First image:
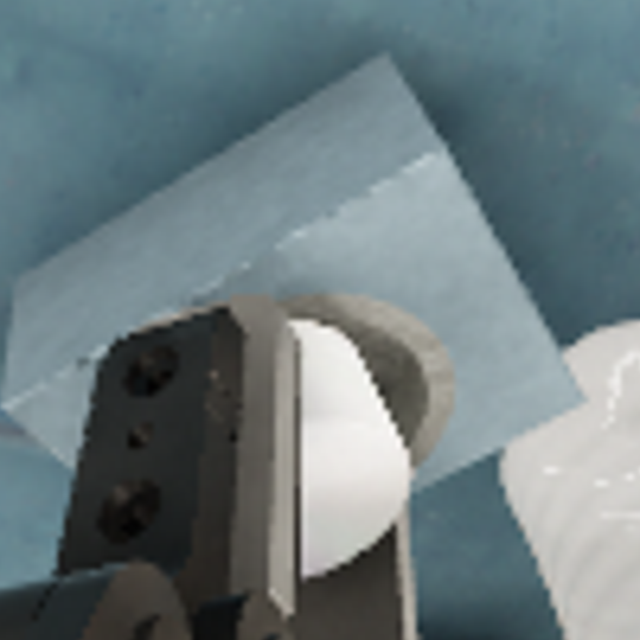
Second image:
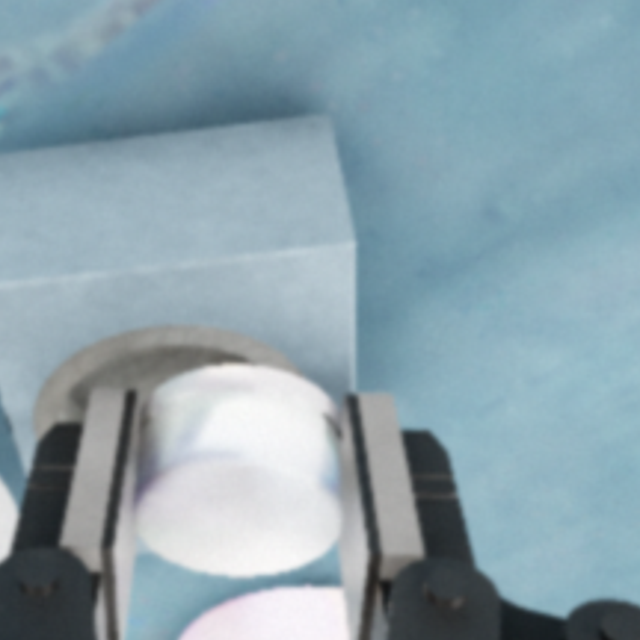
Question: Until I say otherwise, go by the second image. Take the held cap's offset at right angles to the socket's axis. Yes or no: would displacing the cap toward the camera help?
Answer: No
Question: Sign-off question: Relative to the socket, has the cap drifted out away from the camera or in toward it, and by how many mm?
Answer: In toward the camera, 3 mm
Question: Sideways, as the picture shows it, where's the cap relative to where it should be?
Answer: Too far right
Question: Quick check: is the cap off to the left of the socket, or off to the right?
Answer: It's off to the right.
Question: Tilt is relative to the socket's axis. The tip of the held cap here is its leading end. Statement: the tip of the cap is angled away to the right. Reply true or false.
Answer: true
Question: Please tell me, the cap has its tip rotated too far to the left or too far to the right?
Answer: Too far to the right.
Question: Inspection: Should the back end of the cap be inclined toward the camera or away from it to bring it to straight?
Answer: The back end should be inclined 2° toward the camera.
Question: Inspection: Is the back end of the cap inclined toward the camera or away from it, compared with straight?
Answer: The back end is inclined 2° away from the camera.
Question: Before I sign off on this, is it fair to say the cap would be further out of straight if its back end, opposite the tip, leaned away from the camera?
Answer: Yes
